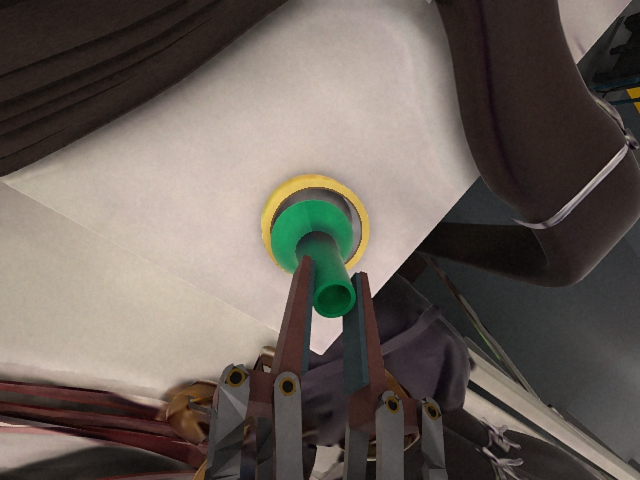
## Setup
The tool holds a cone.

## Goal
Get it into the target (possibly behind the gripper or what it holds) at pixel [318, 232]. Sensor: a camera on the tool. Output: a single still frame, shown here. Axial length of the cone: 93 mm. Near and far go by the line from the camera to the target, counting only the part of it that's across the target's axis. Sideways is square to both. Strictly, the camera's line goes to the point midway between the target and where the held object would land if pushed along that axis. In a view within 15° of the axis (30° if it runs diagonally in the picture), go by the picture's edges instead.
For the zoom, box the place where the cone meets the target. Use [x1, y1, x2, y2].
[210, 110, 410, 310]
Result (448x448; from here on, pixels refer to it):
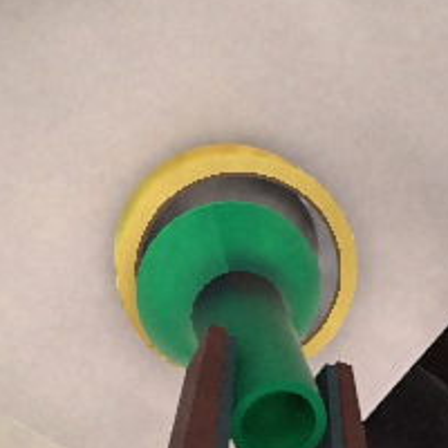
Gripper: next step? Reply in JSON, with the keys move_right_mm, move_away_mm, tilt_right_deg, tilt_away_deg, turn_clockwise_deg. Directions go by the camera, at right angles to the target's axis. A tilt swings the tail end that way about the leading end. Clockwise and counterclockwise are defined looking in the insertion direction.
{"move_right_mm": 7.3, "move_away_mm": -0.7, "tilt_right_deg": 2, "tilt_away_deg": -2, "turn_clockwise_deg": 0}
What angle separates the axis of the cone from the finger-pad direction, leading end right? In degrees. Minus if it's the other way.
-1.5
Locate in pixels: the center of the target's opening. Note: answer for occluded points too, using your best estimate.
[242, 274]
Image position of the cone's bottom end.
[229, 292]
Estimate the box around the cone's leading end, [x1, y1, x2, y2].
[135, 200, 319, 374]
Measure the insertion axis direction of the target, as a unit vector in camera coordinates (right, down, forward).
[-0.17, -0.31, 0.94]
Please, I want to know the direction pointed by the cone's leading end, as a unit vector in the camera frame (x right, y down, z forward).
[-0.15, -0.34, 0.93]
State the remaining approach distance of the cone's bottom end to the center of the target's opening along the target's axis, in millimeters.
Unclear at this size: about 5 to 29 mm. A closer look would help.
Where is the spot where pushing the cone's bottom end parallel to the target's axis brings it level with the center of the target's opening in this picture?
[226, 284]
